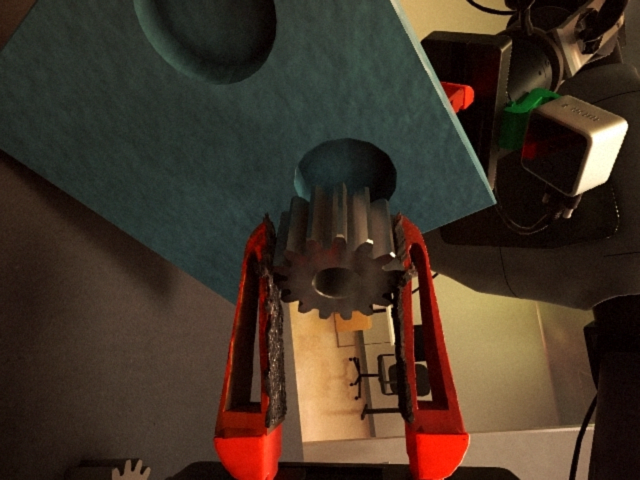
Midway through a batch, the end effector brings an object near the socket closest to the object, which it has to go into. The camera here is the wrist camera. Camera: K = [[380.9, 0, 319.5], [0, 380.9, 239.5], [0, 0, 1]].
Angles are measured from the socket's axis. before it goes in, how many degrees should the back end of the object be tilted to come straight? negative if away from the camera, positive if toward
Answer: -2°
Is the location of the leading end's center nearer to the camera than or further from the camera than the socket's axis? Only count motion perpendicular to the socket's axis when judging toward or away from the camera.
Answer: nearer
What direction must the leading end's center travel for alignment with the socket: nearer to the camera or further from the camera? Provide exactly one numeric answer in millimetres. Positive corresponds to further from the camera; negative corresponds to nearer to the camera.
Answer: 2.7
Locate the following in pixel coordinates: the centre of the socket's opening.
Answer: [345, 183]
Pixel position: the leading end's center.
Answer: [338, 228]
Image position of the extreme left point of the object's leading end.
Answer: [279, 228]
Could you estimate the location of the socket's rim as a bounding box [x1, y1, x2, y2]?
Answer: [294, 137, 396, 219]
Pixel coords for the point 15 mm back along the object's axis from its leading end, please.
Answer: [337, 259]
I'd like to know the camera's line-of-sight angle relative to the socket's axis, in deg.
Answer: 38 degrees
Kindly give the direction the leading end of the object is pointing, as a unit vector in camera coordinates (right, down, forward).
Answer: [0.04, -0.71, 0.71]
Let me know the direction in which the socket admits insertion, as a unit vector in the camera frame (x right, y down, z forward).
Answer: [0.05, -0.73, 0.68]
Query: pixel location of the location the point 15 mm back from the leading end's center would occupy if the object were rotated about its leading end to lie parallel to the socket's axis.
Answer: [337, 260]
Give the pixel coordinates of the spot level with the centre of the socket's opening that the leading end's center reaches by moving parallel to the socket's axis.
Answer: [339, 177]
